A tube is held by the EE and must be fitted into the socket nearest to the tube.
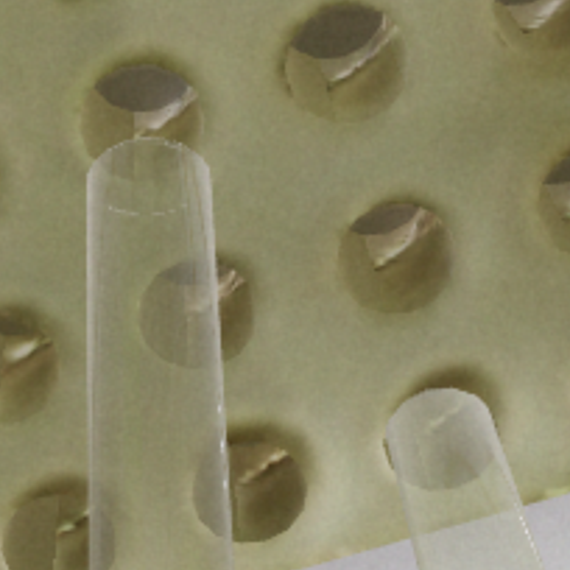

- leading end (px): (148,176)
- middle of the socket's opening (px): (142,123)
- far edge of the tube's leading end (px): (148,217)
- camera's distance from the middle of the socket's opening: 19.8 cm
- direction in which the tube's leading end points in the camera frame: [-0.06, -0.75, 0.66]
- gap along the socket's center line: 15 mm
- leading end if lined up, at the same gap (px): (143,177)
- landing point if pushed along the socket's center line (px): (147,123)

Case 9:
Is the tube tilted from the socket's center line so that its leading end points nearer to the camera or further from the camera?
nearer

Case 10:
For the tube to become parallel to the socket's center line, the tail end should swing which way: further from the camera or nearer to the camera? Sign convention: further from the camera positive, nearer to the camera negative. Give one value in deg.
-27
